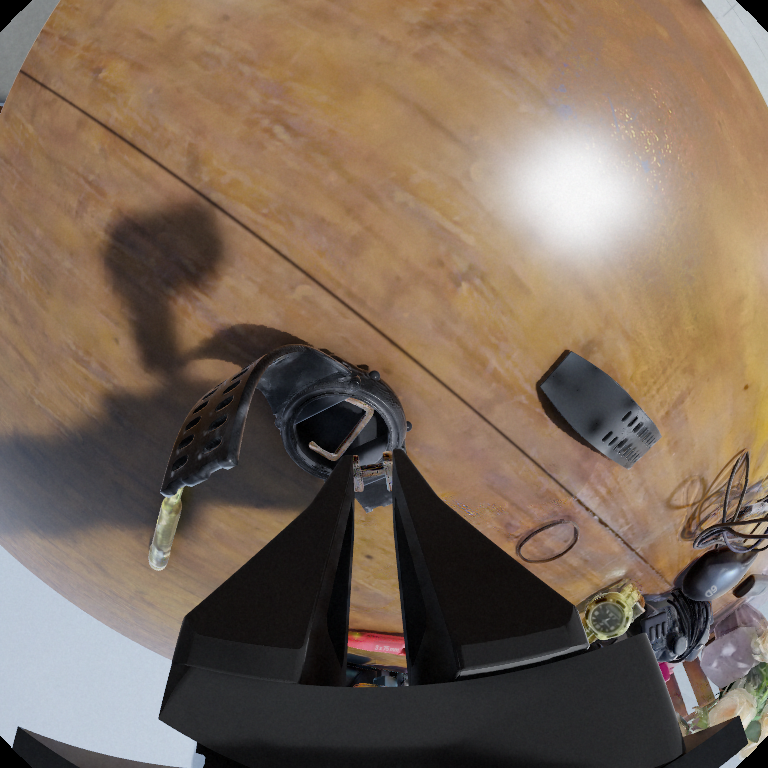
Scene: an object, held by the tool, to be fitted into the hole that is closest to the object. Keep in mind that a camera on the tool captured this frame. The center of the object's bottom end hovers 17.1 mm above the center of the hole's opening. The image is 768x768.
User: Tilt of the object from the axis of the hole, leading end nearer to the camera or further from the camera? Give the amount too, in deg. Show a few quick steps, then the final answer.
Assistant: If it were straight, the object would be seen about 42° from end-on
It's seen about 34° from end-on
Its rear end leans 42 - 34 = 8° nearer to the camera, so its leading end points further from the camera
Answer: Further, 8°
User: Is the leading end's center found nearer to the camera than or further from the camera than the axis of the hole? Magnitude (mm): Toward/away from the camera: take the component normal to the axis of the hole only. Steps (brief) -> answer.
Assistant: Leading end at (373, 470), hole at (340, 438)
Gap along the axis ≈ 17.1 mm
Pushed straight in, it lands at (374, 439)
Its miss has a component of 3.7 px nearer to the camera
Scale that way ≈ 2.19 px/mm
Offset = 3.7 / 2.19 = 1.7 mm
Answer: Nearer, 1.7 mm
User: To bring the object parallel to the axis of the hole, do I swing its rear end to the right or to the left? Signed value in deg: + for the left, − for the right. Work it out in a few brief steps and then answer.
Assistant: Leading end at (373, 470)
10 mm back along its center line: (373, 488)
If it were straight, that would be at (372, 492)
The difference has a component of 0.5 px to the right
At about 3.32 px/mm, that's 0.5 / 3.32 = 0.2 mm
Its rear end leans asin(0.2 / 10) = 1° that way, so its leading end points to the left
Answer: 1
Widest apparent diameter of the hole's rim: 98 px
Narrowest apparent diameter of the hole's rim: 78 px
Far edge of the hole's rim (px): (337, 474)
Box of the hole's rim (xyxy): [292, 396, 389, 475]
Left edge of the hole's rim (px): (291, 432)
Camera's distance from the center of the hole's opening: 13.2 cm
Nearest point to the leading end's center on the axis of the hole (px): (334, 469)
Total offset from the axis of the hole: 12.5 mm
